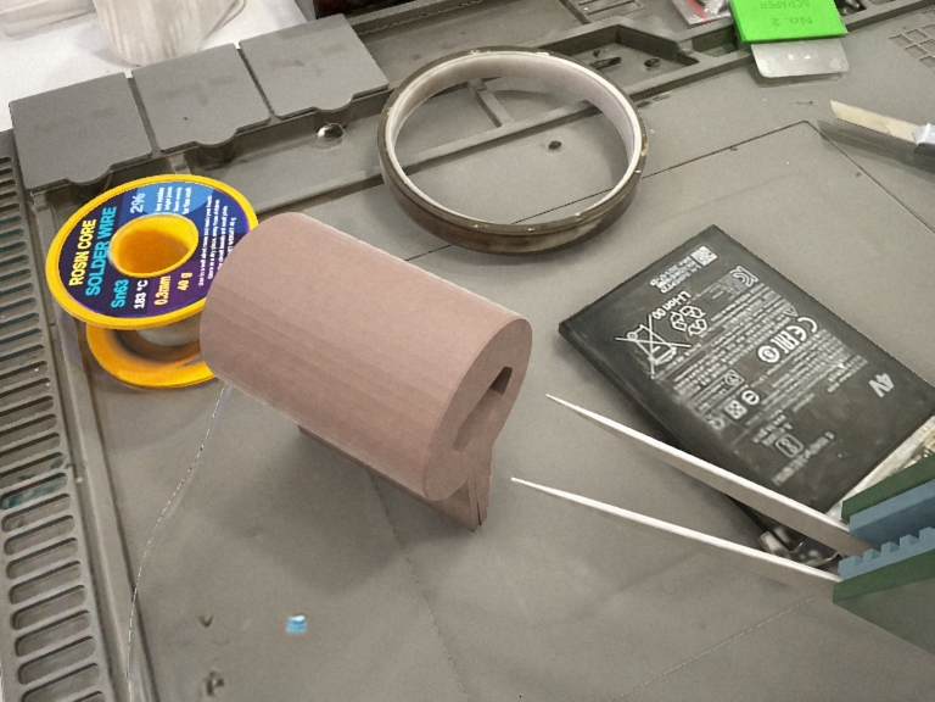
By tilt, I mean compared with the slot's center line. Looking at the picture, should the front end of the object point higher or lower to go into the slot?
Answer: higher

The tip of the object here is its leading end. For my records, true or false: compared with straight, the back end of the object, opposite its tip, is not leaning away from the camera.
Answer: False

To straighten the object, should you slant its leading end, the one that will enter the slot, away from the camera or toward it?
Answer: away

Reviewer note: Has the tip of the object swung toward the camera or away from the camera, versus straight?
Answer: The tip has swung 11° toward the camera.
